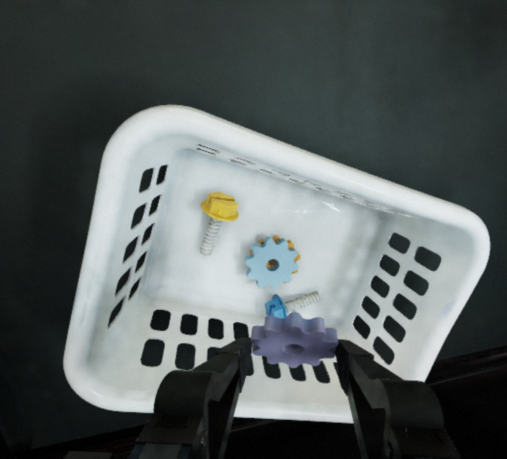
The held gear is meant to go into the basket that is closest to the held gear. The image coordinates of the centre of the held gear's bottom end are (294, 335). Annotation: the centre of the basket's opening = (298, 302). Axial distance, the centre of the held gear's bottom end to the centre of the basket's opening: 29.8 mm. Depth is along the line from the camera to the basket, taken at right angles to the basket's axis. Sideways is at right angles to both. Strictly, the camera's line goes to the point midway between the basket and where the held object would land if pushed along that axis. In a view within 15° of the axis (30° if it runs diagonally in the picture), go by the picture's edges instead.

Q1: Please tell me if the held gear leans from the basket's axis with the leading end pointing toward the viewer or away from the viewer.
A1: Toward
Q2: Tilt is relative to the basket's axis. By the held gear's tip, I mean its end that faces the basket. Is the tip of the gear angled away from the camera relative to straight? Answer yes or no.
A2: no
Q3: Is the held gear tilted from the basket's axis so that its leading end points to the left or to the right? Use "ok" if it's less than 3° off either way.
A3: Right
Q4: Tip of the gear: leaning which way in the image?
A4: Right
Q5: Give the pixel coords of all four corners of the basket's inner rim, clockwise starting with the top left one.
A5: (144, 121), (477, 234), (387, 406), (86, 381)
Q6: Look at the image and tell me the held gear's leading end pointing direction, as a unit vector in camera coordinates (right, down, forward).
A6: [0.05, -0.68, 0.73]
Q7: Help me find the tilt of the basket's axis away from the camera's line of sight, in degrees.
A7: 36°
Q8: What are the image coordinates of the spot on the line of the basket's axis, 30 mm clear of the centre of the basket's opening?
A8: (311, 327)
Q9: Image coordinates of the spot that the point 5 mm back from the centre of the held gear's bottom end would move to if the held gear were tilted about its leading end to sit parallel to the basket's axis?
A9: (296, 340)
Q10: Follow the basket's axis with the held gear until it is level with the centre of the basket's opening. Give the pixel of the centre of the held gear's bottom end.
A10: (282, 309)
